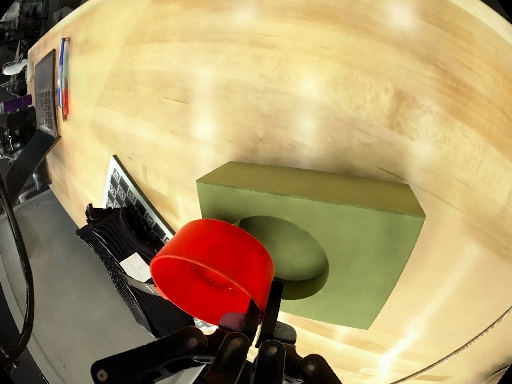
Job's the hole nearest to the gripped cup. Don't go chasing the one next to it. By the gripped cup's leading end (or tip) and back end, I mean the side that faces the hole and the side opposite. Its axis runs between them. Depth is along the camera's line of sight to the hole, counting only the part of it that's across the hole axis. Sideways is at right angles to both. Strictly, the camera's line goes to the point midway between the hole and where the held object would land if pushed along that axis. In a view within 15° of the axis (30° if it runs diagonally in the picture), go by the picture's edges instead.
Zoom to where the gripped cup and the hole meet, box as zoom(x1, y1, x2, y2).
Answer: zoom(150, 80, 440, 370)
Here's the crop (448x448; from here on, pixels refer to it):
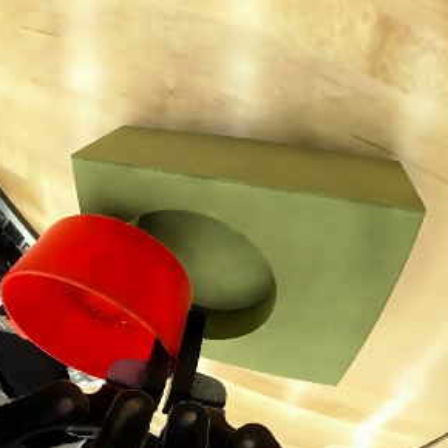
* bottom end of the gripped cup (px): (114, 275)
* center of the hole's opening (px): (190, 284)
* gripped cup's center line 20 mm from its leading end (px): (96, 310)
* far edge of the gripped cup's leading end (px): (96, 309)
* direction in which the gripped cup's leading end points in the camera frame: [0.27, -0.49, 0.83]
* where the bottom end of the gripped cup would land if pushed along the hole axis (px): (123, 264)
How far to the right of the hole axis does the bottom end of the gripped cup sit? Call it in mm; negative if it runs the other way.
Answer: -29
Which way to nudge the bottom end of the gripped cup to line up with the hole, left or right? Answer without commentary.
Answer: right
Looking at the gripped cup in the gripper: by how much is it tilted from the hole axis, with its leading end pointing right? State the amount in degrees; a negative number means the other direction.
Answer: -9
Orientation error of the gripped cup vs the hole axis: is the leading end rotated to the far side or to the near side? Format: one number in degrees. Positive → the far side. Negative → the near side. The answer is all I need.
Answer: -1
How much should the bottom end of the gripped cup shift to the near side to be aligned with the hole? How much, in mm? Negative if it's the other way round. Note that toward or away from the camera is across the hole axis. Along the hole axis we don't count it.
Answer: 14
